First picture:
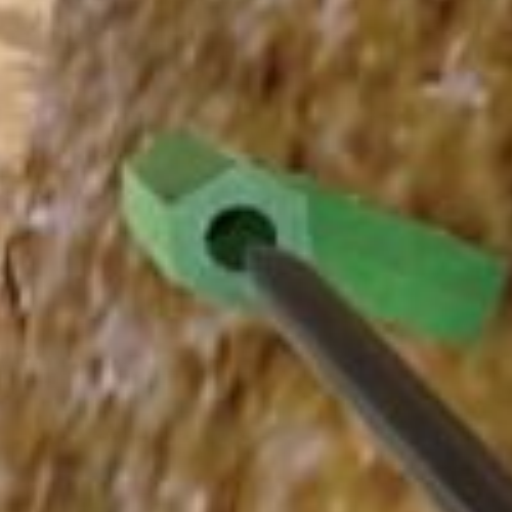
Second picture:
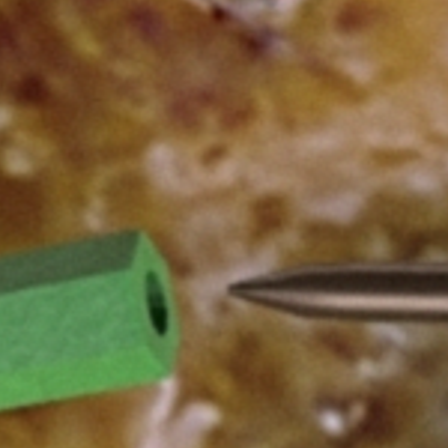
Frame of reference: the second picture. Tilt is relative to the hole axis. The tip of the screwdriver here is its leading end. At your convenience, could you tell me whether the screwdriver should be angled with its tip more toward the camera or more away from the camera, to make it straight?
Away
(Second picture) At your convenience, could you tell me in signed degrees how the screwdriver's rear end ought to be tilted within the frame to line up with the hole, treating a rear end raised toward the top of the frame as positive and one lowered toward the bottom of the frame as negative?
+12°
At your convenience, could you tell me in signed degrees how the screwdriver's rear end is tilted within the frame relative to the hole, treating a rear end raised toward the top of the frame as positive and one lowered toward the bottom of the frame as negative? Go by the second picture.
-12°
